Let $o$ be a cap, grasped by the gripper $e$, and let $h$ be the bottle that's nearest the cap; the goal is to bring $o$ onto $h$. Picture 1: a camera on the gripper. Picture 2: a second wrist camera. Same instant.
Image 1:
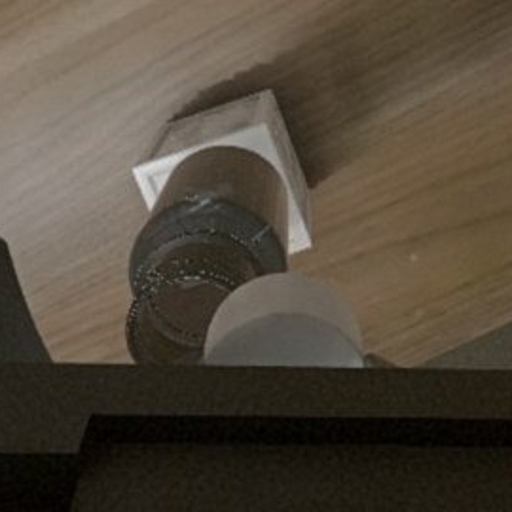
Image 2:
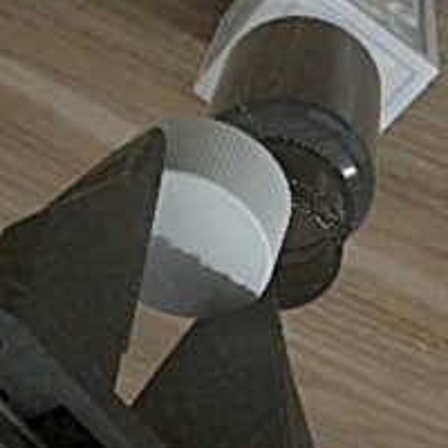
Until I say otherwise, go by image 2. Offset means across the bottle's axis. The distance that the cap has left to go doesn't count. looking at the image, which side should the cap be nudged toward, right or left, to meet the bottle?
right
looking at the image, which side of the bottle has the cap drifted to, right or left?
left
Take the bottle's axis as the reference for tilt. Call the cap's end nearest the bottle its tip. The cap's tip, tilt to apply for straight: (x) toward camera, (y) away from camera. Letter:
y
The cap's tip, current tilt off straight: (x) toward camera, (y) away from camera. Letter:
x
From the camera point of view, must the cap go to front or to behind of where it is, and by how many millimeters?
To behind, 15.6 mm
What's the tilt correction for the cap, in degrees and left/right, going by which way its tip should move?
4° left
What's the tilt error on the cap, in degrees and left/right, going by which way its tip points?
4° right
